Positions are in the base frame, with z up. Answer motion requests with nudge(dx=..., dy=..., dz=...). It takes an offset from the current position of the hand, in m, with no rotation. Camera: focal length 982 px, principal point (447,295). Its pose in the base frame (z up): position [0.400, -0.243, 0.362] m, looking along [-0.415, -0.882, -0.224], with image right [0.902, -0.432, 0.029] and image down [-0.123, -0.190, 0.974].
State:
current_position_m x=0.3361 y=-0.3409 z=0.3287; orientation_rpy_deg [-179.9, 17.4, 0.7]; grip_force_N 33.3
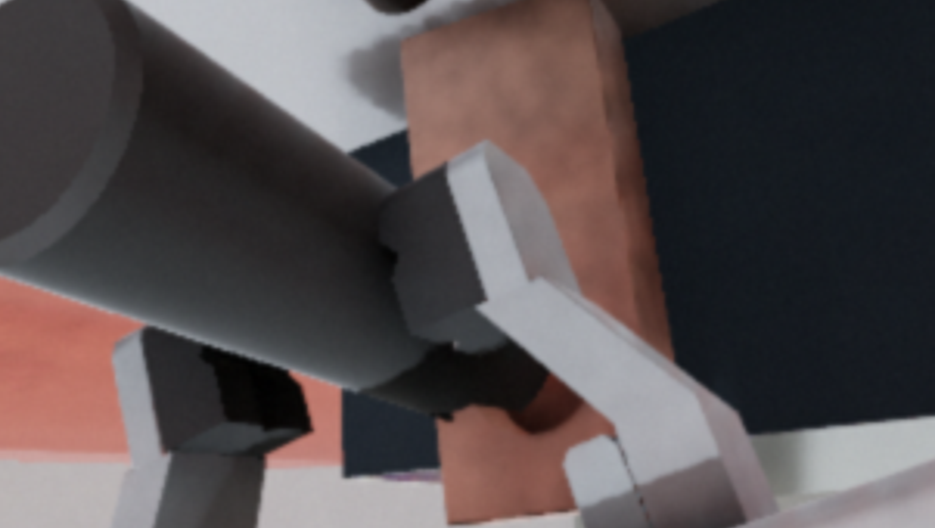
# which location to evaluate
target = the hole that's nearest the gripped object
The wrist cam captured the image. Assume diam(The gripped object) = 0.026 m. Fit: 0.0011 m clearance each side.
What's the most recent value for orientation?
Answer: [-179.9, 17.4, 0.7]

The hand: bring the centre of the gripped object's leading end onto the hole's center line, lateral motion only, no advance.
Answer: nudge(dx=-0.0077, dy=0.0000, dz=-0.0031)

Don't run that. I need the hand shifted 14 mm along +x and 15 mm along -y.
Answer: nudge(dx=0.0140, dy=-0.0150, dz=0.0000)
